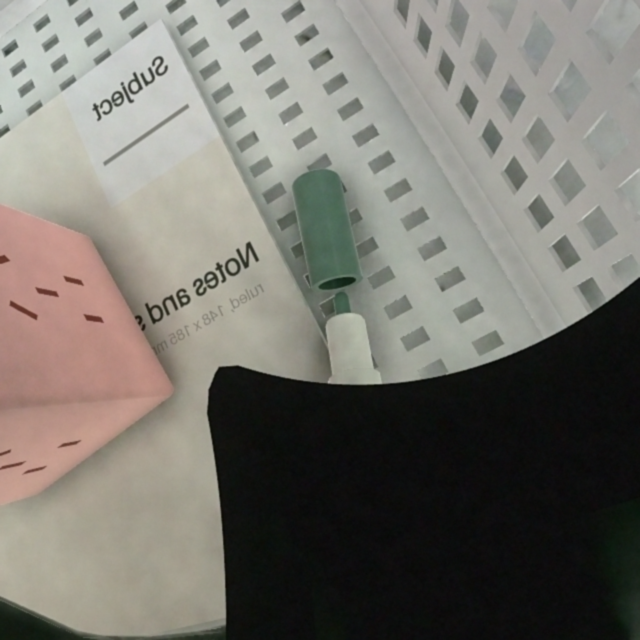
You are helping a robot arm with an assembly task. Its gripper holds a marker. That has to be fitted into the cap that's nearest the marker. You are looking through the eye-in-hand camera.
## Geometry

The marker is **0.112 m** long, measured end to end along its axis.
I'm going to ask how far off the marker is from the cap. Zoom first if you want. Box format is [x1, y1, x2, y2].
[250, 230, 420, 400]
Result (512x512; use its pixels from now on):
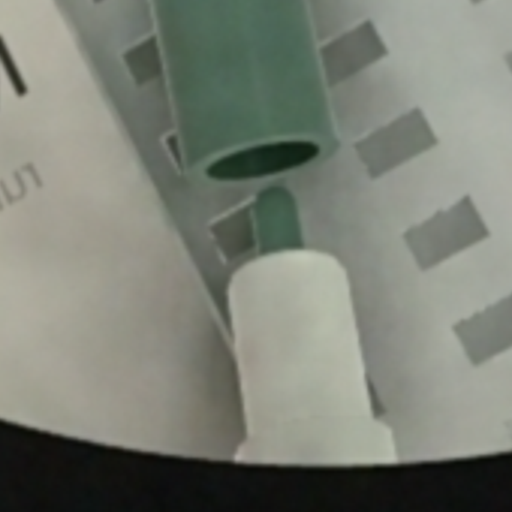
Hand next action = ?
Swing the marker's tail end 2.4° to the right and 16.2° away from the viewer, pivoting on its leading end. Shift the marker 2.3 mm away from the viewer. Then push it straight in.
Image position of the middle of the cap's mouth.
(263, 160)
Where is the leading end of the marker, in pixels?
(271, 191)
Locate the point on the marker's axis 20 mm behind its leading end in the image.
(307, 408)
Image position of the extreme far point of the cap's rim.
(266, 175)
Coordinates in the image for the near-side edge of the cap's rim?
(259, 144)
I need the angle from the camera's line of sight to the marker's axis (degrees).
59.6°
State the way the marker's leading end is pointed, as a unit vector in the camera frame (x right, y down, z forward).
[-0.12, -0.88, 0.46]
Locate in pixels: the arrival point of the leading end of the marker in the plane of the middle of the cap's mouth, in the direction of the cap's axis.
(263, 153)
